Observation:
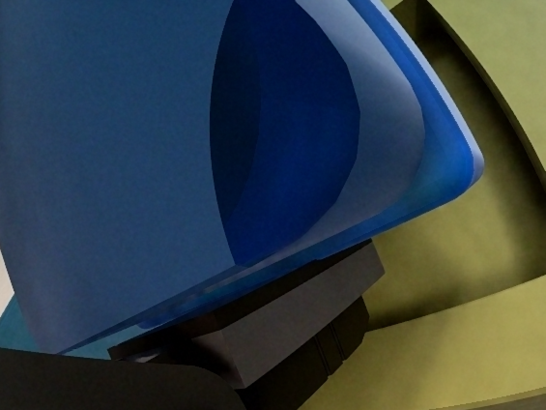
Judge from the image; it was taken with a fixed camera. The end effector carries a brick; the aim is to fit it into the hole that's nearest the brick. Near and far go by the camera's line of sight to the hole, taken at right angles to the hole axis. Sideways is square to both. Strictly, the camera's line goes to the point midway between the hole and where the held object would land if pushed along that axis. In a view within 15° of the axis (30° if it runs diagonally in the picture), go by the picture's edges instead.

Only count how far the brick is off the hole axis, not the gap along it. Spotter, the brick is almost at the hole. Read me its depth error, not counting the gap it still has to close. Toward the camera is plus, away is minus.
-15.5 mm
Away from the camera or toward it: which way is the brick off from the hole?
away
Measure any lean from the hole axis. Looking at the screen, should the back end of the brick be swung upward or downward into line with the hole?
upward
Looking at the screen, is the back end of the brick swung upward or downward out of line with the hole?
downward
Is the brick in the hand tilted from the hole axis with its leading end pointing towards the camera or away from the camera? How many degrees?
22° away
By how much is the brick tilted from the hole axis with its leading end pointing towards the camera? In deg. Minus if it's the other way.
-22
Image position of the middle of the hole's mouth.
[360, 163]
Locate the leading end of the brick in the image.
[273, 106]
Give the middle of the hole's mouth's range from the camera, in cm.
7.8 cm
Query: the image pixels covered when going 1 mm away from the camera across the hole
3.8
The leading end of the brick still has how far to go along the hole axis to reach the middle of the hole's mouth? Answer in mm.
14.9 mm
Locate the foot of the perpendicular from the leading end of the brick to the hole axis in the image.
[316, 132]
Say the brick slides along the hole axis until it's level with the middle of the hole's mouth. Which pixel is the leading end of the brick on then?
[317, 134]
